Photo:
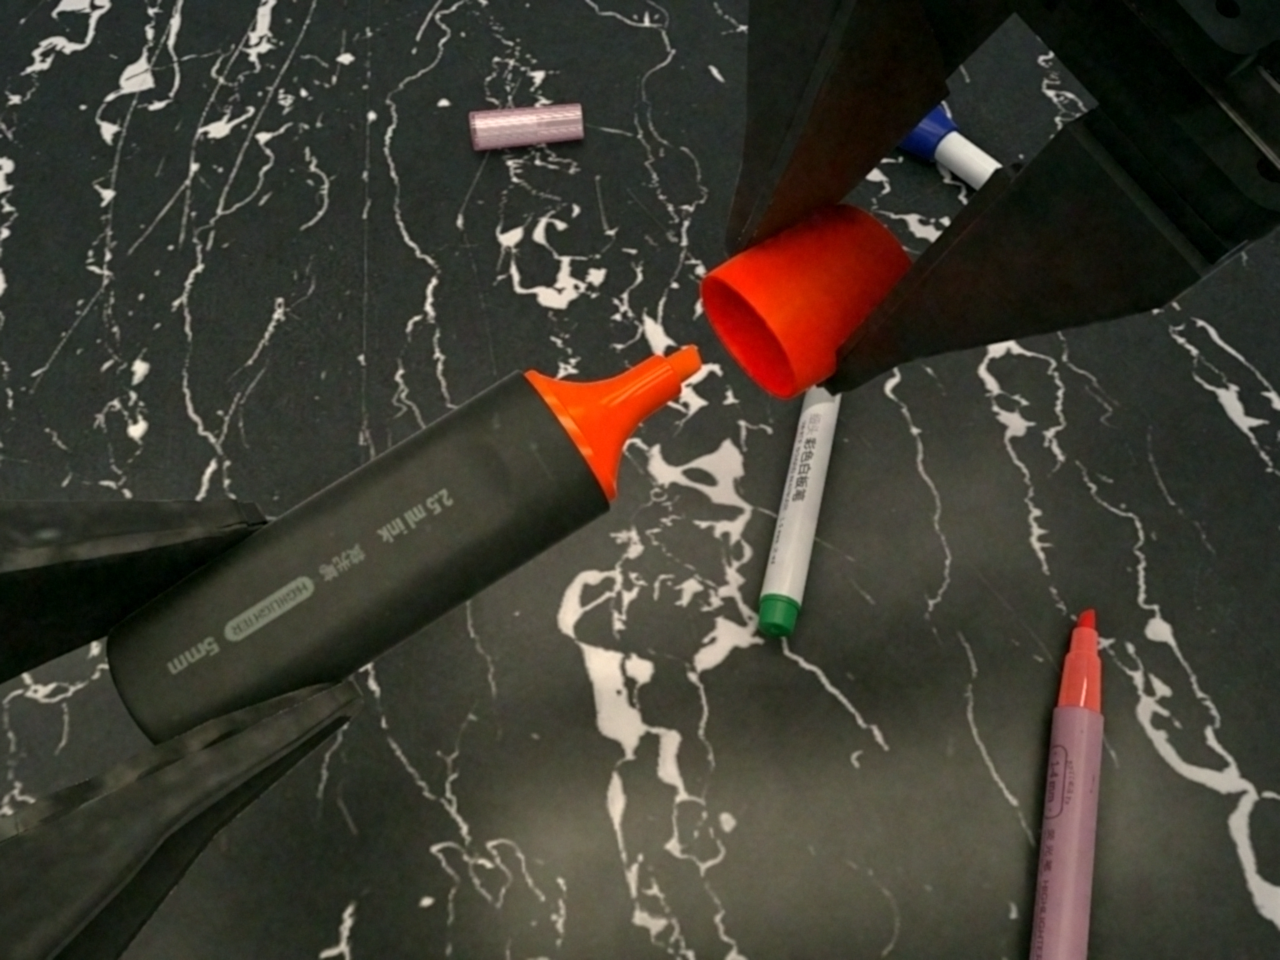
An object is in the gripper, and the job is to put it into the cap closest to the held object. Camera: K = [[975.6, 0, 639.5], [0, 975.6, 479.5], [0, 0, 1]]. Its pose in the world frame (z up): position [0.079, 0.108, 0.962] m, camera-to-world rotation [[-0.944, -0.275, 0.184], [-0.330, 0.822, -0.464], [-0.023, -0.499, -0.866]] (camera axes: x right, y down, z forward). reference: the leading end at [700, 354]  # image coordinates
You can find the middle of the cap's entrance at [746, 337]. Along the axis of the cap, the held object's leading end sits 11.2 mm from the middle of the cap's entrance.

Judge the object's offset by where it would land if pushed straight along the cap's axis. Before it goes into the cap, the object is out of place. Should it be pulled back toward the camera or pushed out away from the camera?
Pushed out
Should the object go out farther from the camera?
Yes
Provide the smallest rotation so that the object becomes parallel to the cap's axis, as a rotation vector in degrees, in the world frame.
[6, -4, 3]
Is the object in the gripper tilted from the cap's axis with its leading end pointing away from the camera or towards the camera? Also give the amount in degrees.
Towards, 7.3°
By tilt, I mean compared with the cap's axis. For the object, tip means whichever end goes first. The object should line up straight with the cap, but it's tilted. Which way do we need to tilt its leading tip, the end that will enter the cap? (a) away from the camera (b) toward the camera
a
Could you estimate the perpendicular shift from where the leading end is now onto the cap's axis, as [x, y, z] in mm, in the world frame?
[0.7, -0.3, -4.5]
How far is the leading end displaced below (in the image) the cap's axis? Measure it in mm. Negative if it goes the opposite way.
-1.6
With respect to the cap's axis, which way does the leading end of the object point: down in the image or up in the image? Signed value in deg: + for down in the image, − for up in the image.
-0.9
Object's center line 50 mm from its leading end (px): [441, 516]
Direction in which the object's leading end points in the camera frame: [0.82, -0.53, 0.19]
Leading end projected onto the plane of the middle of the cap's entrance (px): [752, 323]
